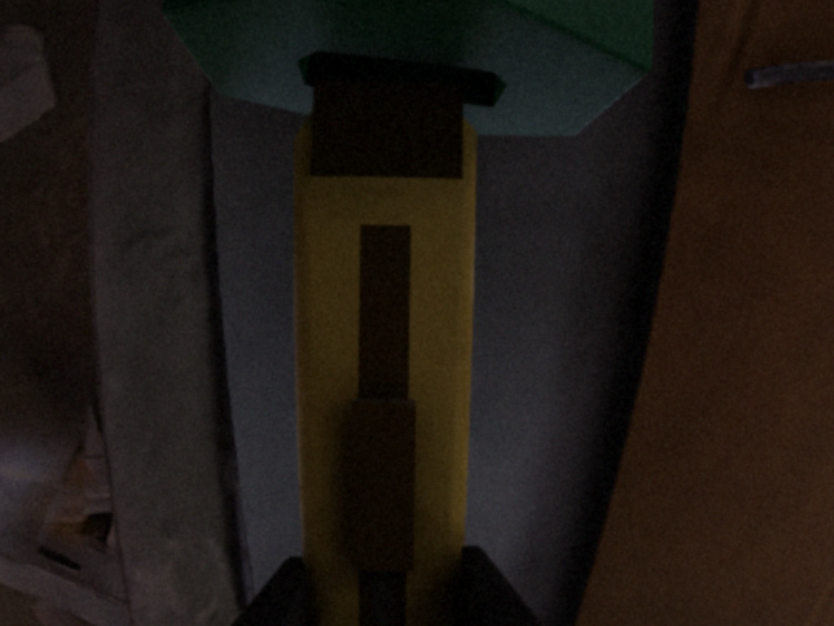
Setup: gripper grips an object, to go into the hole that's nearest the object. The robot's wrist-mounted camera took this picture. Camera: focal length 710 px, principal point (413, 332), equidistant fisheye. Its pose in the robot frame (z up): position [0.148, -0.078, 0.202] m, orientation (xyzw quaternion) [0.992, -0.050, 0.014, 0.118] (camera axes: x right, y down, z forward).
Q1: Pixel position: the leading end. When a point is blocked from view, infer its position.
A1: (387, 93)
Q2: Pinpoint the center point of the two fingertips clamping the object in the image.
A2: (383, 579)
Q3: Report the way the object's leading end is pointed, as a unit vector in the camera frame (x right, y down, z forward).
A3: [0.01, -1.00, -0.04]
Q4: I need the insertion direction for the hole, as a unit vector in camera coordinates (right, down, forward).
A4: [0.11, -0.99, -0.03]
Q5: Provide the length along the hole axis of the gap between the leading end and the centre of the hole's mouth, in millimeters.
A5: 4 mm
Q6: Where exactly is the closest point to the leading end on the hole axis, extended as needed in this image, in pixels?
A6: (398, 102)
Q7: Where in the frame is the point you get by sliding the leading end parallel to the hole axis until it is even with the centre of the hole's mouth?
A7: (390, 69)
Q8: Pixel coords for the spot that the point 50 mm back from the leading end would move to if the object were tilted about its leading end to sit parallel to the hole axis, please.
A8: (350, 415)
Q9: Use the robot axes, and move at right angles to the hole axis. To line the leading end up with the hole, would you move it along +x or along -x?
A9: +x
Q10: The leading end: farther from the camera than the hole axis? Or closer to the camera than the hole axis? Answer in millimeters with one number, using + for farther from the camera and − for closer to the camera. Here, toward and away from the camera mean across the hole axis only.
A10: -4
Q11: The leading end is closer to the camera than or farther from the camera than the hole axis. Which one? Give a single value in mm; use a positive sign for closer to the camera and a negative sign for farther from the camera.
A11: 4
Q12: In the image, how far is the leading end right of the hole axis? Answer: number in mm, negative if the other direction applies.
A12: -2
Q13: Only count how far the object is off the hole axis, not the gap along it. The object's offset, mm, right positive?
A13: -2 mm
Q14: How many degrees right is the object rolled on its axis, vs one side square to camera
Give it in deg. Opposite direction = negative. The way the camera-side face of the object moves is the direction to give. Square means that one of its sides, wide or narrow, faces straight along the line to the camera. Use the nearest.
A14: 1
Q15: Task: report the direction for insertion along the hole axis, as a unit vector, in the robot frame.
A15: [0.21, 0.96, -0.20]
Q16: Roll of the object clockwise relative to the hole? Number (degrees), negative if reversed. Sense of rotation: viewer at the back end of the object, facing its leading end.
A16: 0
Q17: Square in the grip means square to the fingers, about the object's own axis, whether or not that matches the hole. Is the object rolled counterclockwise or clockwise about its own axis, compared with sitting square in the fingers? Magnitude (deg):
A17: clockwise, 1°
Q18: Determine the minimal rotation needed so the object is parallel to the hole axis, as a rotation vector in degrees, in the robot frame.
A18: [-1, -1, -5]
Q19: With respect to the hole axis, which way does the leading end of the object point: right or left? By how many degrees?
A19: left, 6°
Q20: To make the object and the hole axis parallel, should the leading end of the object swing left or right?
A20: right
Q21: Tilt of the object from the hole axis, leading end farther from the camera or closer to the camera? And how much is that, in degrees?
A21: 0°
